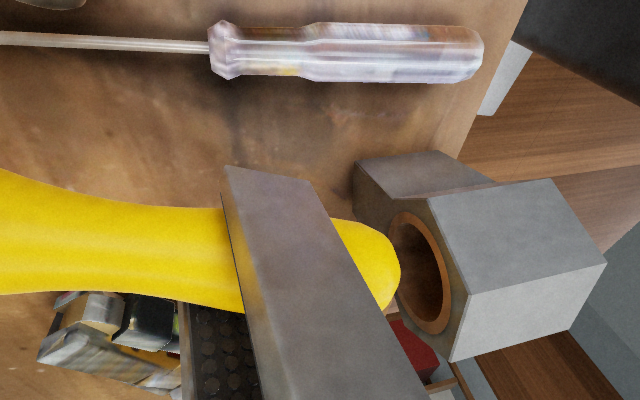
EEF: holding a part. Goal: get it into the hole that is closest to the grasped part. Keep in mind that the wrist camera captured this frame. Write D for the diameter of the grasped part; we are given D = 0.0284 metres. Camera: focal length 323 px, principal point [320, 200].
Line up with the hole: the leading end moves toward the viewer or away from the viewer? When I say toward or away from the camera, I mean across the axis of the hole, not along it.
away
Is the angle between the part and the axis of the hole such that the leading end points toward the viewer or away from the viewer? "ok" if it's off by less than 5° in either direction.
away
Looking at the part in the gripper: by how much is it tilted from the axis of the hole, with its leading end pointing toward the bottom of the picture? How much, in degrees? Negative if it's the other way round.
12
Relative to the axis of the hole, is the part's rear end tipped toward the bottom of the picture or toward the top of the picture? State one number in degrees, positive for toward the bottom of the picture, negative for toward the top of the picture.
-12
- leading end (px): [384, 272]
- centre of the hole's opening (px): [413, 271]
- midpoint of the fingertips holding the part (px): [241, 239]
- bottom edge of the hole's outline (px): [427, 322]
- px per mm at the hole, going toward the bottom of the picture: 3.2
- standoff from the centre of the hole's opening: 11 mm
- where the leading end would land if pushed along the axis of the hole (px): [414, 266]
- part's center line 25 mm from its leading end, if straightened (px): [308, 288]
